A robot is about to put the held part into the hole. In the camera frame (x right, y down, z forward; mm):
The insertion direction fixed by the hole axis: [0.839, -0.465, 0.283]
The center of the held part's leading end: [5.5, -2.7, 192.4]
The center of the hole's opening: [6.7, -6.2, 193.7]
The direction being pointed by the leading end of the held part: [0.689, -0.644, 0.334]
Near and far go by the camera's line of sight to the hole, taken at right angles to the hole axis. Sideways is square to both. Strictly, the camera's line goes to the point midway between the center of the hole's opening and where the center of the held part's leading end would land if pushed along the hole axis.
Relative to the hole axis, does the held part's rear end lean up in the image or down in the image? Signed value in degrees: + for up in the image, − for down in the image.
-13
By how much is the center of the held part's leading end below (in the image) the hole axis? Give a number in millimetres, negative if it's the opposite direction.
2.5
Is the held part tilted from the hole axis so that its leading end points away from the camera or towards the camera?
Away
